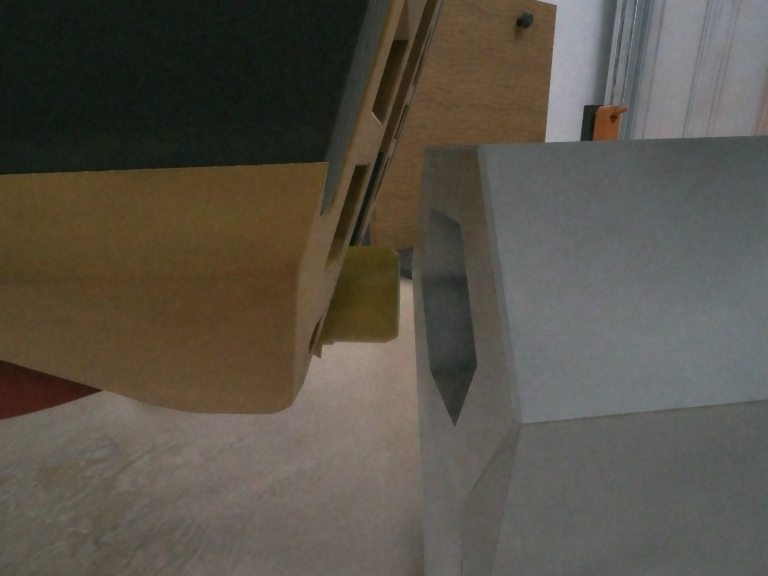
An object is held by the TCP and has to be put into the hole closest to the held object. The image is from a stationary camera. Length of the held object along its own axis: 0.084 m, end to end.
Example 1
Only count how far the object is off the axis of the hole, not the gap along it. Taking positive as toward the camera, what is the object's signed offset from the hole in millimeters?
-4 mm
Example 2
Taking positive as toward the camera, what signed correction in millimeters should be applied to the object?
+4 mm
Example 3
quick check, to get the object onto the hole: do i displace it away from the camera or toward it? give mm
toward the camera, 4 mm
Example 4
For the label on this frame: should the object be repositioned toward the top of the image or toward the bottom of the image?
Bottom
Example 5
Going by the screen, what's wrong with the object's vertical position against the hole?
It's high
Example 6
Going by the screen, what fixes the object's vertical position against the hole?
Bring it lower
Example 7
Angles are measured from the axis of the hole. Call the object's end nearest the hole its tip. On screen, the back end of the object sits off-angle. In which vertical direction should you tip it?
Down
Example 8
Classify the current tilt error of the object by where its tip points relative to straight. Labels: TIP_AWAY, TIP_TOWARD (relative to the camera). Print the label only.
TIP_TOWARD
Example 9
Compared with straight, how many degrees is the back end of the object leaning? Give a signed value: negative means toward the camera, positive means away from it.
+9°
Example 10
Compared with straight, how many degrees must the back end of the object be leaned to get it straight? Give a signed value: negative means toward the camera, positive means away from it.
-9°
